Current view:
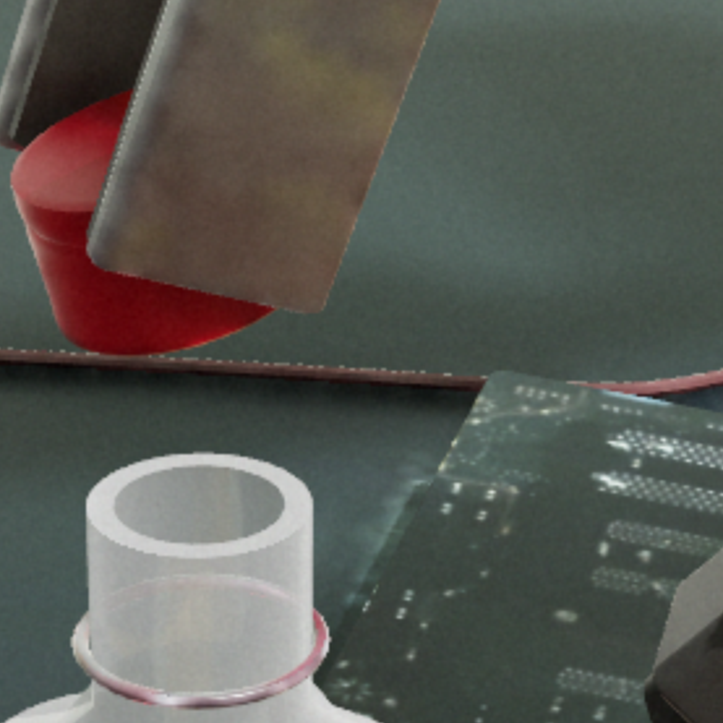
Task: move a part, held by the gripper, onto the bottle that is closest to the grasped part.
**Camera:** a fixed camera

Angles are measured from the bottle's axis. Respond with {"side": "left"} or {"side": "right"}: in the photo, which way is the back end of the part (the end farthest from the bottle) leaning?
{"side": "left"}
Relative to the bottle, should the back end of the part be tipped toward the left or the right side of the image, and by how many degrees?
Toward the right side, 16 degrees
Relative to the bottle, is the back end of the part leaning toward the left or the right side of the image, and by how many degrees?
Toward the left side, 16 degrees
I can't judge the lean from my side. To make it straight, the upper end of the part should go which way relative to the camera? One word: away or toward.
away
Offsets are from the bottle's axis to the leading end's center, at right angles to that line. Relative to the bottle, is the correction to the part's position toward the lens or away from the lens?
Toward the lens
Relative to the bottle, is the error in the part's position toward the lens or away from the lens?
Away from the lens
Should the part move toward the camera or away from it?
toward
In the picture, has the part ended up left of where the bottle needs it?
Yes
